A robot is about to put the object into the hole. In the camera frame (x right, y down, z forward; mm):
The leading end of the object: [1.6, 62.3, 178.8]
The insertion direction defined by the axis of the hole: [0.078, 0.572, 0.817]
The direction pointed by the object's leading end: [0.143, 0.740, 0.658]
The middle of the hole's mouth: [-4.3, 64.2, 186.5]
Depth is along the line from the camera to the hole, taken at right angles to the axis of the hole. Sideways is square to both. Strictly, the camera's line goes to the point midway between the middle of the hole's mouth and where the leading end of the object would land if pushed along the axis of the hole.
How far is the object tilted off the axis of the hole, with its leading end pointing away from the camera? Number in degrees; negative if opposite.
-14

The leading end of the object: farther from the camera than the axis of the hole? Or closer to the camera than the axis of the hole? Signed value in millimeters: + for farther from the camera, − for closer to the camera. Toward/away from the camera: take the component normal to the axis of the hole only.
-4.7

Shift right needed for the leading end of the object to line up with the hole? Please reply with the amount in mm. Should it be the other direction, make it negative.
-5.4
